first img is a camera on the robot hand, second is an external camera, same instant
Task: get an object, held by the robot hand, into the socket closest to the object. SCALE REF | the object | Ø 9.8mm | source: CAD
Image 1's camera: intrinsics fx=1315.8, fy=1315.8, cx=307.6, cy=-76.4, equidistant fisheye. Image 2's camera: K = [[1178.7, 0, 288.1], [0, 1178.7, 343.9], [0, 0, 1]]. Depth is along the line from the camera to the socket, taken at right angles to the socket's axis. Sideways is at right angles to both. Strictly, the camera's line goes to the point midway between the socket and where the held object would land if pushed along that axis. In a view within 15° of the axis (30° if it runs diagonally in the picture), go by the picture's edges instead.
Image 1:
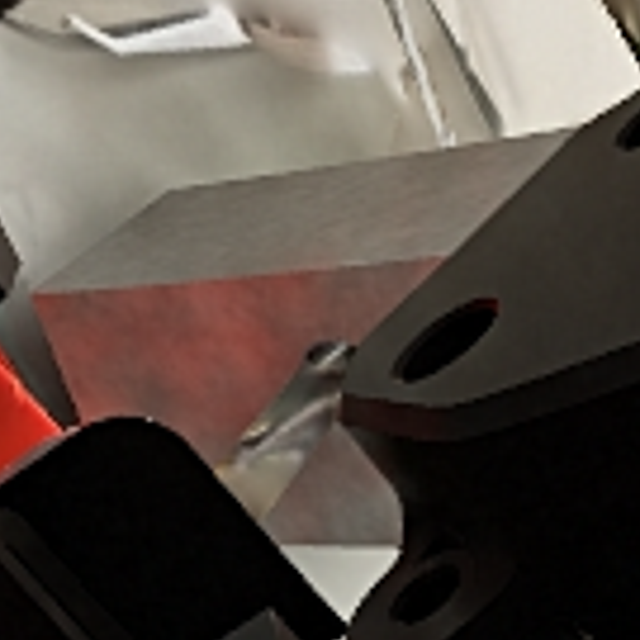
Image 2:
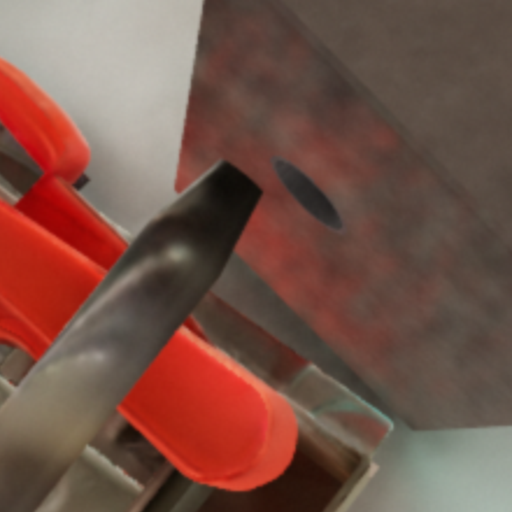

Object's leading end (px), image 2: (241, 176)
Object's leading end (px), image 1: (347, 354)
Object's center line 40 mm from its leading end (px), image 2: (16, 461)

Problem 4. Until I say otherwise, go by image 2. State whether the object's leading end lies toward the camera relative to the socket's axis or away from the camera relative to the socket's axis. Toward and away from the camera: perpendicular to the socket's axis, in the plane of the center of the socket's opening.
Toward

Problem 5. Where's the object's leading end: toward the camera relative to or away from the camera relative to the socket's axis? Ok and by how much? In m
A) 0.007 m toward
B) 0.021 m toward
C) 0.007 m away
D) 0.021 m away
A
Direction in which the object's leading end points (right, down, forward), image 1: [0.47, -0.36, 0.80]
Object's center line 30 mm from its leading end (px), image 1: (255, 473)
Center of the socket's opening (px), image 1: (333, 372)
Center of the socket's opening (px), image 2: (308, 195)

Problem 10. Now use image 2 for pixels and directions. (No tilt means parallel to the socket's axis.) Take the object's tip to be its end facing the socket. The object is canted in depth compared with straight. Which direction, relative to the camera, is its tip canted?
Toward the camera

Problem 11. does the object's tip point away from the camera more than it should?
no
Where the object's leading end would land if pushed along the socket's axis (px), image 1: (362, 337)
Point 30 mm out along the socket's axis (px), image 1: (251, 467)
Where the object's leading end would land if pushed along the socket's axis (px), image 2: (278, 140)
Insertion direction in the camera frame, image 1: [0.44, -0.22, 0.87]

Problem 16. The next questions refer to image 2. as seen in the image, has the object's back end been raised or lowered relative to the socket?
it's been lowered.

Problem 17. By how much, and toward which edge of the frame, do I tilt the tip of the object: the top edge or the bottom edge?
8° toward the bottom edge
